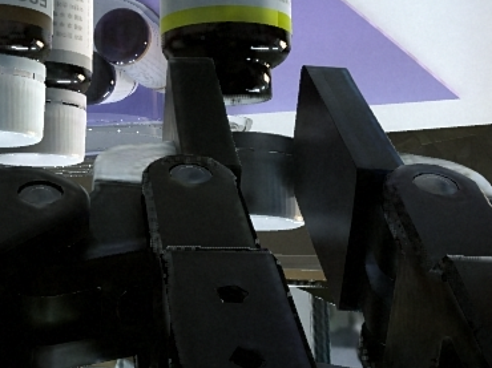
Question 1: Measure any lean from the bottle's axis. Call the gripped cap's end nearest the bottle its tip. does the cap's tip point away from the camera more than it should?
yes
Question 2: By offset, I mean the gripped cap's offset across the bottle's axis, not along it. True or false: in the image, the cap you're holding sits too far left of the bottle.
False
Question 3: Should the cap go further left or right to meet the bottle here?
left
